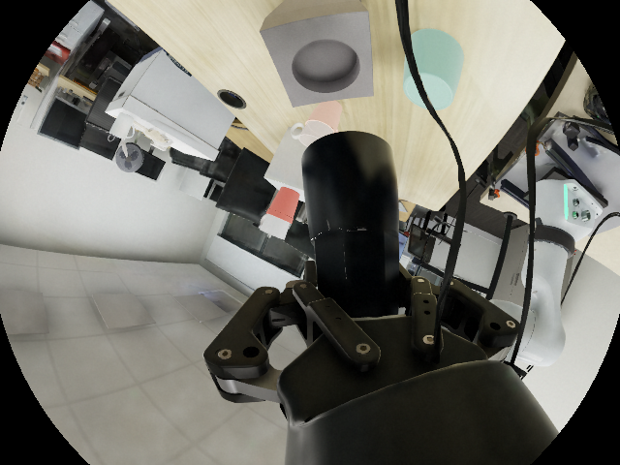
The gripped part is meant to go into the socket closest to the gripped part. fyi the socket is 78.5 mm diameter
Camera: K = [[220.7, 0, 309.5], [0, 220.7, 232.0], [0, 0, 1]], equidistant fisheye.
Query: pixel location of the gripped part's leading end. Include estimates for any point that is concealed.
(347, 161)
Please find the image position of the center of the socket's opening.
(326, 68)
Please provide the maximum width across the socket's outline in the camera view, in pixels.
69 px
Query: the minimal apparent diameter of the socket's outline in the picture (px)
53 px
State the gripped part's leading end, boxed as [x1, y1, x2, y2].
[301, 130, 393, 183]
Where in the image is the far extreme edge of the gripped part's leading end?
(349, 183)
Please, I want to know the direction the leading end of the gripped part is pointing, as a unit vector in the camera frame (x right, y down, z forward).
[-0.01, -0.96, 0.28]
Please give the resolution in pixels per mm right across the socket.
0.9
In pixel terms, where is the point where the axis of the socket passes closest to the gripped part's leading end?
(337, 154)
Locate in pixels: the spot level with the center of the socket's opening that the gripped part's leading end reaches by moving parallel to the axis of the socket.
(334, 74)
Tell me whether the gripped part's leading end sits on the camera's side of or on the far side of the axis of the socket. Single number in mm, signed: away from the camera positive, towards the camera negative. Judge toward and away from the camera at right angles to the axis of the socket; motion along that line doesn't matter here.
+10.8
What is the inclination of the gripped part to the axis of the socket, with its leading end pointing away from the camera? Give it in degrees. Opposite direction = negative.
0
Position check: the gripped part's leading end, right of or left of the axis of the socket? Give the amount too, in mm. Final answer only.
Right, 8.0 mm
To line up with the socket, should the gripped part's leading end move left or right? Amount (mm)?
Left, 8.0 mm
